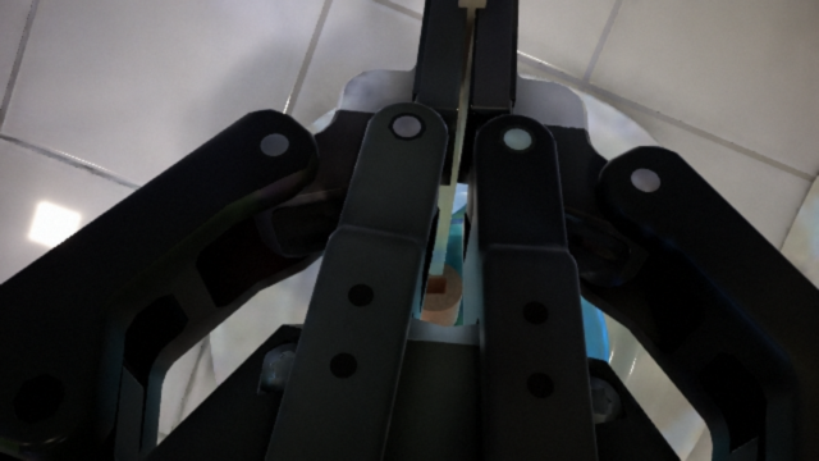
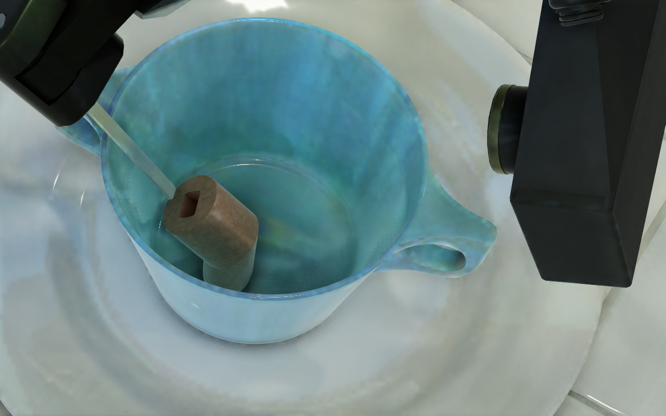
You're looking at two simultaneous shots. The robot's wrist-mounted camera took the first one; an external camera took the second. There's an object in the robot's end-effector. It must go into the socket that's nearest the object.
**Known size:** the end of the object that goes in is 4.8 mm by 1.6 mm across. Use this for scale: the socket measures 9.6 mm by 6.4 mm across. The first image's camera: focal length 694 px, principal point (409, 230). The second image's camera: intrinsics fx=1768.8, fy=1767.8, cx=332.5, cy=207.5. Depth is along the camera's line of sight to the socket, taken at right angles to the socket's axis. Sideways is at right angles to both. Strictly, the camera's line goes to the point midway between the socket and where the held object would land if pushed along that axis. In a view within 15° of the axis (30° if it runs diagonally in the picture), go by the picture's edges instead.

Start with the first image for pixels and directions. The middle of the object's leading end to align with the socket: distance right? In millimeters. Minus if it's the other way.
0

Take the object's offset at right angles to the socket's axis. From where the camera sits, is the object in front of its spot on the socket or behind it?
behind

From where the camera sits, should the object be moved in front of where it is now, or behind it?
in front

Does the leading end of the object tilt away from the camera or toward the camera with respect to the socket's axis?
Away

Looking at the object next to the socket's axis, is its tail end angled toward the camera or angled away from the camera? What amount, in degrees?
Toward, 9°

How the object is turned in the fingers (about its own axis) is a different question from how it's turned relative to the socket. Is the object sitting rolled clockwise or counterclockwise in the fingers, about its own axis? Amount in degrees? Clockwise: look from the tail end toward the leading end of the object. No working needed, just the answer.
Counterclockwise, 4°

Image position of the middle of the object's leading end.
(436, 273)

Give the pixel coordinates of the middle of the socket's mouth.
(434, 285)

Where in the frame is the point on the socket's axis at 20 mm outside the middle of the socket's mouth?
(437, 259)

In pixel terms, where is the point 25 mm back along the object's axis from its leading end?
(439, 248)

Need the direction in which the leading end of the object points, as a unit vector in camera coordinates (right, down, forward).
[-0.01, 0.39, 0.92]

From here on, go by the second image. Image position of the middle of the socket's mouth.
(189, 204)

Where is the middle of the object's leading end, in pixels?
(172, 193)

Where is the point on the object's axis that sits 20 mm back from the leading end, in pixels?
(138, 158)

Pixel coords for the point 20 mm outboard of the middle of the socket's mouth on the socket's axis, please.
(148, 169)

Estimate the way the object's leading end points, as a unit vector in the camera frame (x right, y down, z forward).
[0.44, 0.52, 0.73]

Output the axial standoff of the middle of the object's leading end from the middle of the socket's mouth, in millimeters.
6 mm

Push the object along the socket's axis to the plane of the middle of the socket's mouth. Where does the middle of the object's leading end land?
(185, 204)

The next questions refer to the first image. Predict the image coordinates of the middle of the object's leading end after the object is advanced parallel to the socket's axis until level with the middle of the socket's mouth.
(435, 281)

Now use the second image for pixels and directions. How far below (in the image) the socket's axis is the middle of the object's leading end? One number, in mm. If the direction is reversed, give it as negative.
1

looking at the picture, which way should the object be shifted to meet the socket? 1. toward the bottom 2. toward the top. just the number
2
